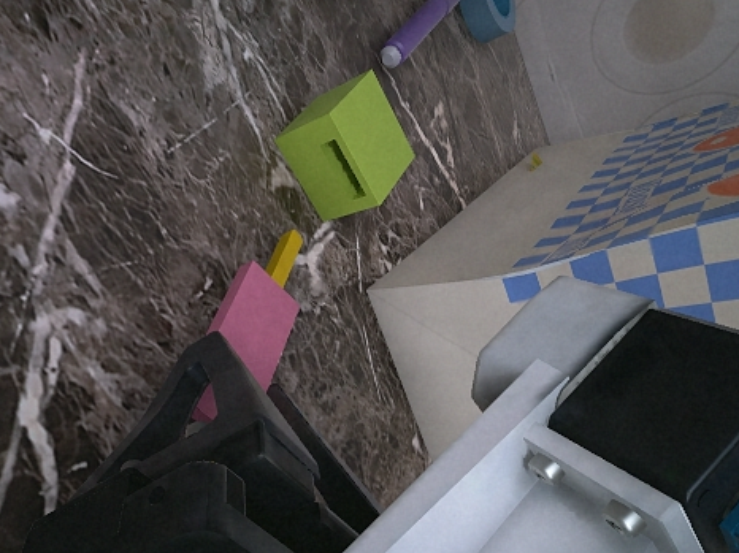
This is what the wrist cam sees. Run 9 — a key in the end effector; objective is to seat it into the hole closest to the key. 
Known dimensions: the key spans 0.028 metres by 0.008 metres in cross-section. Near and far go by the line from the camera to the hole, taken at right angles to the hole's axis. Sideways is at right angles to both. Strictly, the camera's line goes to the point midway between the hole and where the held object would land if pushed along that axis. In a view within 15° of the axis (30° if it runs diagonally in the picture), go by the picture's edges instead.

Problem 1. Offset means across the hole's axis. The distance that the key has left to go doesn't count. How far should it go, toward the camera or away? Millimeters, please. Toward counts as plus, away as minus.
+13.5 mm
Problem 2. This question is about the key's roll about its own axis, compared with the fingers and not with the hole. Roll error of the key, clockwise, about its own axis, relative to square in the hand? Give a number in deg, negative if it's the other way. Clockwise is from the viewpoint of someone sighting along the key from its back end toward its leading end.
-6.3
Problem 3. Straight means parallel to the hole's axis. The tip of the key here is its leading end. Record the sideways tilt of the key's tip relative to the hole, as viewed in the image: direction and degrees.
Left, 11.0°
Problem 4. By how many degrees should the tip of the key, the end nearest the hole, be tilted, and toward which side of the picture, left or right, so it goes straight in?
11.0° to the right
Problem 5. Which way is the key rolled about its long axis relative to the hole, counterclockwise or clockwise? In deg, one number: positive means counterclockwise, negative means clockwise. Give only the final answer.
5.8
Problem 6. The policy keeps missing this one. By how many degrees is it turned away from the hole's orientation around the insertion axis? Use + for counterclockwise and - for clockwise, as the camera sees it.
5.8°
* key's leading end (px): (294, 234)
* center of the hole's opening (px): (343, 170)
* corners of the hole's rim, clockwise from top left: (319, 145), (335, 138), (366, 195), (350, 200)
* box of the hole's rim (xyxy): [319, 138, 366, 200]
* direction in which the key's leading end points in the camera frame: [0.32, -0.75, 0.57]
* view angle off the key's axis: 45.3°
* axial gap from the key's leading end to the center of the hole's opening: 34.7 mm
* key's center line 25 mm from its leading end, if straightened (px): (264, 270)
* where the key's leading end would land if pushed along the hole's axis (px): (329, 190)
